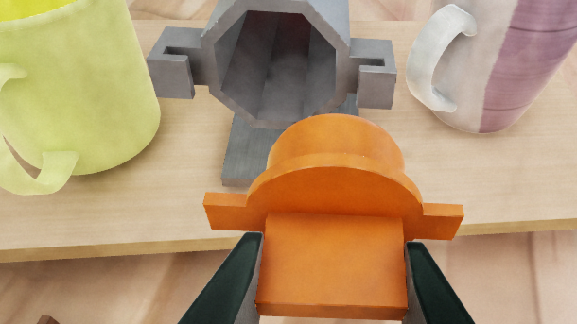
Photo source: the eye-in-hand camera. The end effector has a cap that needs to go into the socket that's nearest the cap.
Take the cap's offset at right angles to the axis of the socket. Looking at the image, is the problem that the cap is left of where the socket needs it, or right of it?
It's right of it.

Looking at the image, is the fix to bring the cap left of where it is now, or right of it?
The fix is to bring it left.

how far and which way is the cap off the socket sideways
20.6 mm right

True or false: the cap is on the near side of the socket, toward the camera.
False

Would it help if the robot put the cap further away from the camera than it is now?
No

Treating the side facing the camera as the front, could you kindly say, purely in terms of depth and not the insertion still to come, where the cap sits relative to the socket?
Behind it

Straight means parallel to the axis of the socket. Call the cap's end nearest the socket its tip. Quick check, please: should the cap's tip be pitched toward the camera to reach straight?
No
